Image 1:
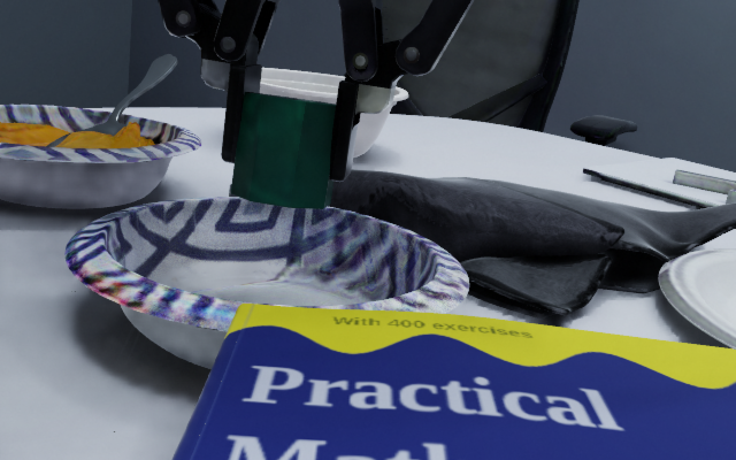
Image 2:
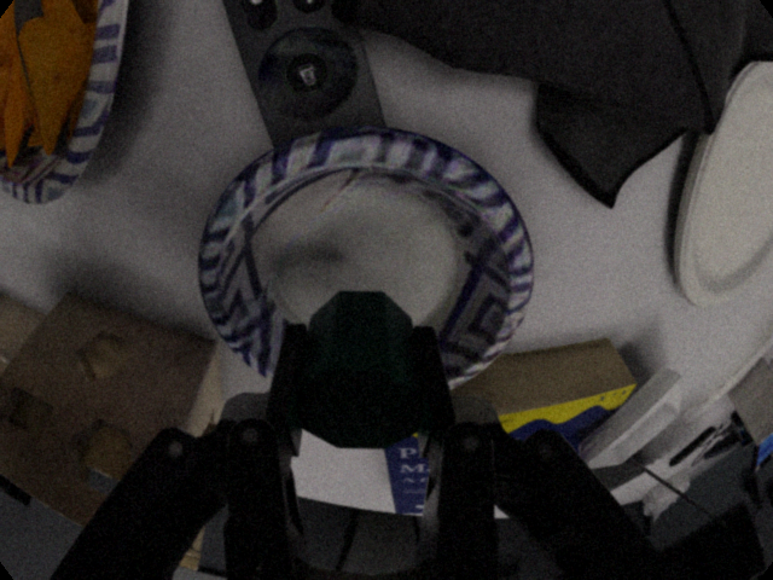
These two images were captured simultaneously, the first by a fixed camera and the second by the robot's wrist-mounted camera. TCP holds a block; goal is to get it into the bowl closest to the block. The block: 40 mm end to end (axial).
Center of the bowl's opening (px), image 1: (276, 243)
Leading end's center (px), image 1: (281, 199)
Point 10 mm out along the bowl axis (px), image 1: (278, 219)
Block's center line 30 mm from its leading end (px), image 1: (291, 123)
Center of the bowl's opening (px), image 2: (364, 316)
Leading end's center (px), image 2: (361, 333)
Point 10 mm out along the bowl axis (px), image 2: (363, 332)
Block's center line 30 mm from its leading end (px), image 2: (359, 392)
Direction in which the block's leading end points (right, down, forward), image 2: [-0.05, -0.49, 0.87]
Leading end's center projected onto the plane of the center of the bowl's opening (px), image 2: (361, 305)
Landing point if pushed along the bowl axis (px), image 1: (277, 239)

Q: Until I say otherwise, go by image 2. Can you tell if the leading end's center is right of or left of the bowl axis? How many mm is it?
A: Left, 1.1 mm

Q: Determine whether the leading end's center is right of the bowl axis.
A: No

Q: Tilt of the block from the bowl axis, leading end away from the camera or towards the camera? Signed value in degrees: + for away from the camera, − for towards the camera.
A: 8

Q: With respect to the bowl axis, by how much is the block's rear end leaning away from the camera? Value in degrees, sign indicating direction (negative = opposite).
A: -8

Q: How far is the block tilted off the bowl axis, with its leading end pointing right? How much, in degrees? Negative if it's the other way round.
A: 0

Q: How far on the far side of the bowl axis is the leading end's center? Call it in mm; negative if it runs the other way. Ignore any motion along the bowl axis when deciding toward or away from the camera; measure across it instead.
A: -5.9

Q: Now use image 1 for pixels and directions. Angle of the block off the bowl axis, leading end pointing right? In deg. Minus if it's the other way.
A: -2

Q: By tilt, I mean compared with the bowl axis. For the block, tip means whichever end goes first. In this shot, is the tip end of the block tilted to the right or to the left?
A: It's tilted to the left.

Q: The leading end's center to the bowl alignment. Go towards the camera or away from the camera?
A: Towards

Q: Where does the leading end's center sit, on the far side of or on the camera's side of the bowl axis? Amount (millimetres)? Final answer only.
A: Far side, 6.0 mm
